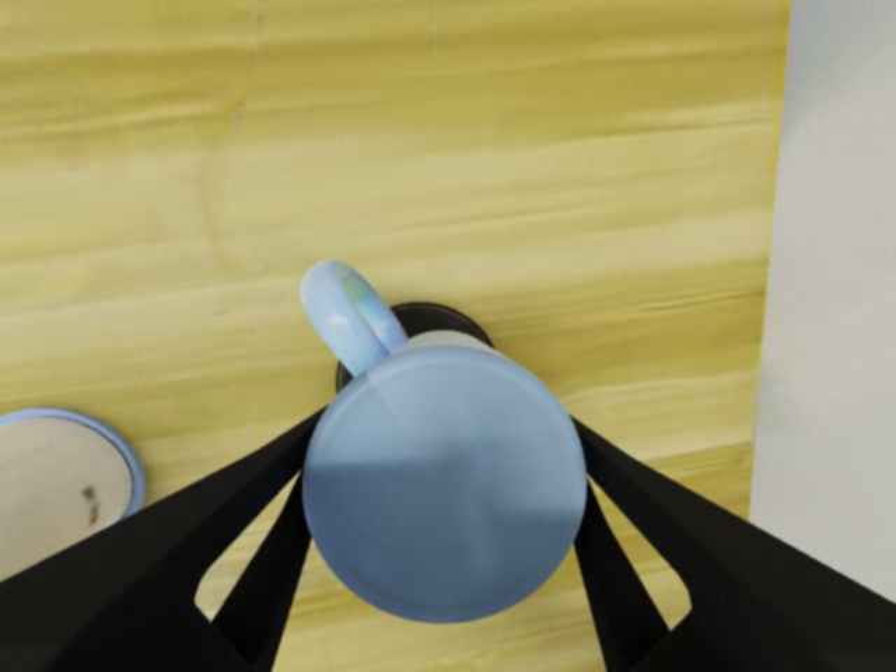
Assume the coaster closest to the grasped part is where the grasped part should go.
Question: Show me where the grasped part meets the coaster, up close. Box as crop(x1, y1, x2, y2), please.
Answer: crop(200, 200, 580, 580)
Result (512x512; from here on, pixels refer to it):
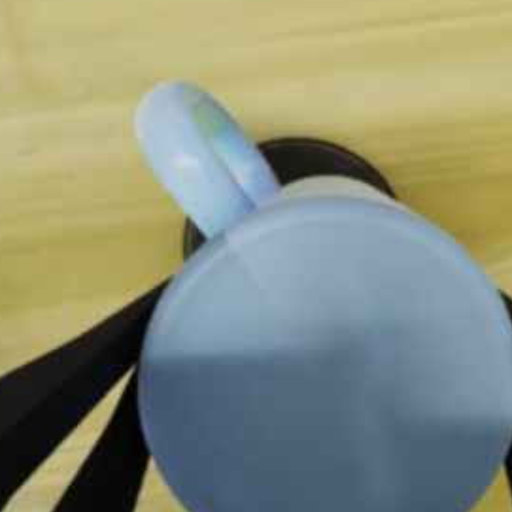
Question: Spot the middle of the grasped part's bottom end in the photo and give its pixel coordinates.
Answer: (328,269)
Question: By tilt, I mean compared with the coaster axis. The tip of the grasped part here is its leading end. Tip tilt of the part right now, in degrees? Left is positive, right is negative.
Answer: -3°
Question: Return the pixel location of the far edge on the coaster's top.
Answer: (308,351)
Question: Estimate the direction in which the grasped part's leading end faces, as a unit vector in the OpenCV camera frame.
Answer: [-0.03, -0.06, 1.00]
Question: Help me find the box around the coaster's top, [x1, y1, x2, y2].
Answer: [181, 137, 407, 351]
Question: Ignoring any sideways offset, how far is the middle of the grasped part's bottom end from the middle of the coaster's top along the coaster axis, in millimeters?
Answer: Hard to tell at this size: about 20 to 41 mm. A closer look would settle it.
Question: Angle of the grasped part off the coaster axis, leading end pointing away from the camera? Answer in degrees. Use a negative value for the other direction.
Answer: +7
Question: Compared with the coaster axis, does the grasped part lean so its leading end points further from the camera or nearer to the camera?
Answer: Further
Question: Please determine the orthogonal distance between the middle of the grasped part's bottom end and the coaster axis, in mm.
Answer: 12.9
